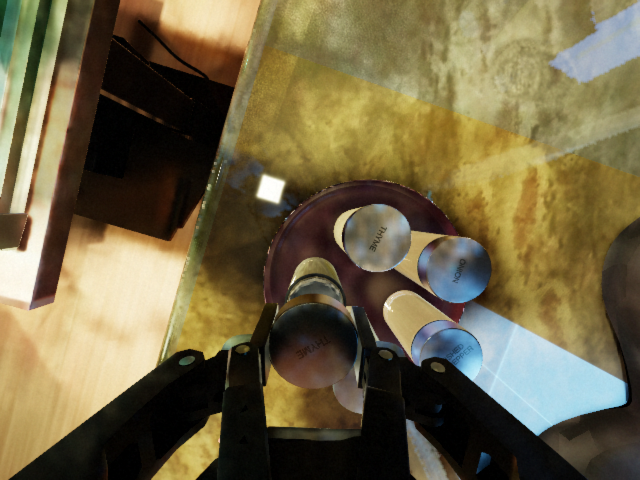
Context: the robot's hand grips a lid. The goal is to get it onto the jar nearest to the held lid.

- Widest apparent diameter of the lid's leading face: 84 px
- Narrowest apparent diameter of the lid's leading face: 80 px
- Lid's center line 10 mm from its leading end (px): (313, 343)
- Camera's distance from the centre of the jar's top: 17.5 cm
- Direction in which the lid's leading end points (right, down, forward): [0.00, -0.10, 0.99]
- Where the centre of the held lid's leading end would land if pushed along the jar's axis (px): (314, 309)
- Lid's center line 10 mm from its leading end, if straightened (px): (313, 343)

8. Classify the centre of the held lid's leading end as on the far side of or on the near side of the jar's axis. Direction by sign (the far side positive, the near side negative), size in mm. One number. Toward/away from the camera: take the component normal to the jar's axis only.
0

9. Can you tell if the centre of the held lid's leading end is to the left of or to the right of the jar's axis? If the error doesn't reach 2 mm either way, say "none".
none

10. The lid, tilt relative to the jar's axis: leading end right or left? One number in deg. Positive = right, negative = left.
1
